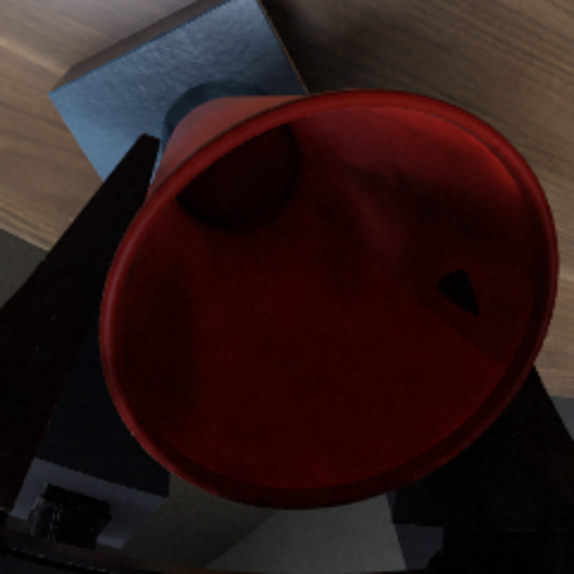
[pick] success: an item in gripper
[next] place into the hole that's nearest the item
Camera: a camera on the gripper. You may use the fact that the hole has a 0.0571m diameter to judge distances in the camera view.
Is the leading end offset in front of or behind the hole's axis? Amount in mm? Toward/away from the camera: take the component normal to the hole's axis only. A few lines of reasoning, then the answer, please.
Leading end at (233, 163), hole at (225, 140)
Gap along the axis ≈ 37.9 mm
Pushed straight in, it lands at (231, 124)
Its miss has a component of 15.7 px toward the viewer
Scale that way ≈ 2.08 px/mm
Offset = 15.7 / 2.08 = 7.5 mm
=> In front, 7.5 mm
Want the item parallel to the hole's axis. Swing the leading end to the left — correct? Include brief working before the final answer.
Leading end at (233, 163)
50 mm back along its center line: (256, 196)
If it were straight, that would be at (236, 237)
The difference has a component of 20.8 px to the right
At about 3.43 px/mm, that's 20.8 / 3.43 = 6.1 mm
Its back end leans asin(6.1 / 50) = 7° that way, so its leading end points to the left
=> No
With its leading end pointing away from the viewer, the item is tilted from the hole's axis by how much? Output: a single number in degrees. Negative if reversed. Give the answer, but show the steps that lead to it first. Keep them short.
Leading end at (233, 163)
50 mm back along its center line: (256, 196)
If it were straight, that would be at (236, 237)
The difference has a component of 36.6 px toward the viewer
At about 2.85 px/mm, that's 36.6 / 2.85 = 12.8 mm
Its back end leans asin(12.8 / 50) = 15° that way, so its leading end points away from the viewer
=> 15
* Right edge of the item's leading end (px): (299, 159)
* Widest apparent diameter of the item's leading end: 135 px
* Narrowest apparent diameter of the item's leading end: 130 px
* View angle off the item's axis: 14 degrees
